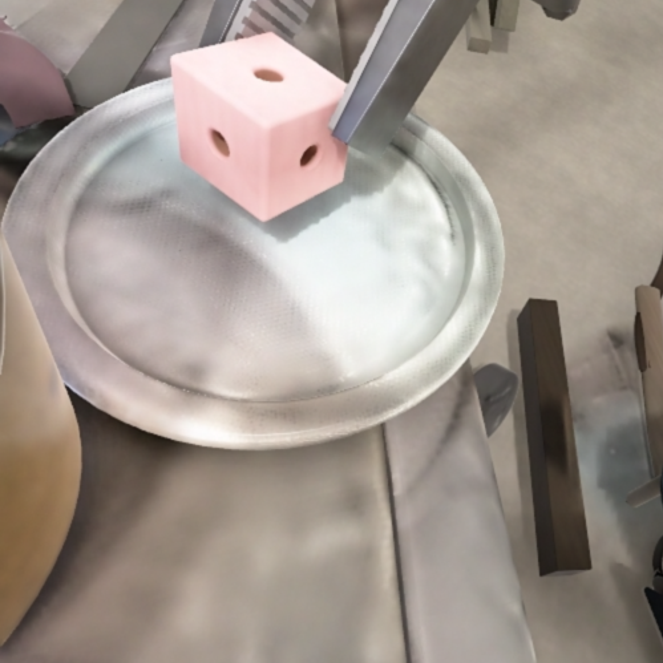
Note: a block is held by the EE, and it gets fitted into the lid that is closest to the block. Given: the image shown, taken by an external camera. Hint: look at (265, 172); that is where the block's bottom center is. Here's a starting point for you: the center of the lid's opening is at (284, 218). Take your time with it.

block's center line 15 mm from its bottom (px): (267, 125)
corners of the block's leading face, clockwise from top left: (178, 161), (268, 127), (344, 182), (263, 225)
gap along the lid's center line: 13 mm
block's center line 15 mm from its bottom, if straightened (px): (260, 130)
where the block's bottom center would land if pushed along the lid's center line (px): (269, 203)
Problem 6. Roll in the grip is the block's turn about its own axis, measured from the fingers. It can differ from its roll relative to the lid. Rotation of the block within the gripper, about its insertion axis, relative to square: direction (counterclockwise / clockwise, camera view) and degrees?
clockwise, 8°
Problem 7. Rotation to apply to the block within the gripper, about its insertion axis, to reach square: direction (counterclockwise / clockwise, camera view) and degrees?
counterclockwise, 8°
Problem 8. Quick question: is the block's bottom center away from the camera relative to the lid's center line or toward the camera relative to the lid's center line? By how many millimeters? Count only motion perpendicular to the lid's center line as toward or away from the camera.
away, 6 mm
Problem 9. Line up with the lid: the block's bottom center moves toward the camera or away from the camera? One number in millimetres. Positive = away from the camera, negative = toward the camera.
-6
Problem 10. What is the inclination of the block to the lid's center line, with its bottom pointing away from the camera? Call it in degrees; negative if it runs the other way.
-8
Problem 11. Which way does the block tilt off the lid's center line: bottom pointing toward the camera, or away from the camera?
toward
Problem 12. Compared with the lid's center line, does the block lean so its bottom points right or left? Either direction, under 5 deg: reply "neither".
left
